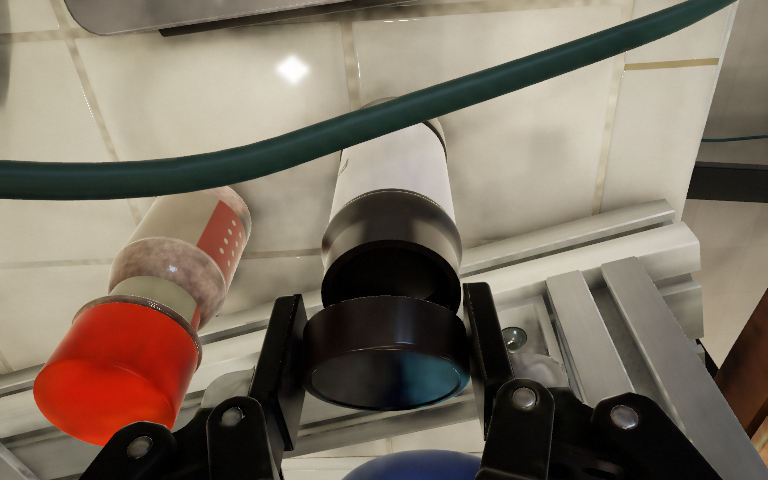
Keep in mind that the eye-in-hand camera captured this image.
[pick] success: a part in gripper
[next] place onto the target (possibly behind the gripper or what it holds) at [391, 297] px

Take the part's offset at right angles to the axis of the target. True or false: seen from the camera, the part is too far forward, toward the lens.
False
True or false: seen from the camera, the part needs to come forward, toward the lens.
True
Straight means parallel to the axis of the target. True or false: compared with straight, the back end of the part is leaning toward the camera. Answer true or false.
false
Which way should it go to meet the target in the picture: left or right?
Right
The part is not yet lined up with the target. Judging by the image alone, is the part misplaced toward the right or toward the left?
Toward the left
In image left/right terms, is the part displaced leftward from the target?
Yes
